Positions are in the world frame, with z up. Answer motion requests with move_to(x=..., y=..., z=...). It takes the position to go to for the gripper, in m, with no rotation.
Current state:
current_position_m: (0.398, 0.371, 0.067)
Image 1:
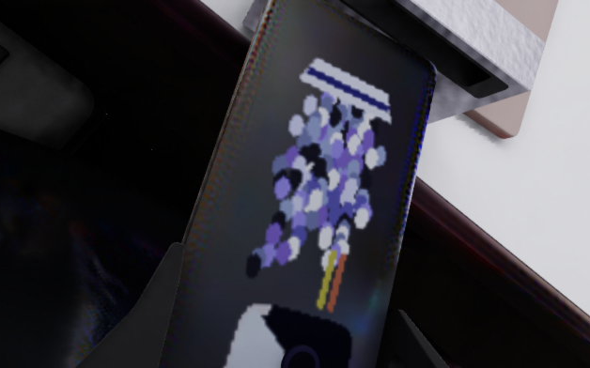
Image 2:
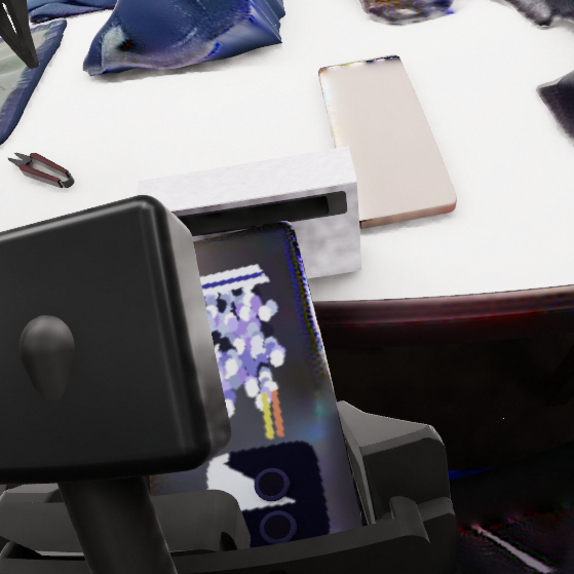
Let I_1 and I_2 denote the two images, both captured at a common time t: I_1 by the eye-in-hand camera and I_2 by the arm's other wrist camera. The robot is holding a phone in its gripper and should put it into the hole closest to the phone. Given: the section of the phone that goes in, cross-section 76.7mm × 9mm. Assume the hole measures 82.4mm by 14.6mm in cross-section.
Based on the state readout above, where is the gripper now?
(0.398, 0.371, 0.067)
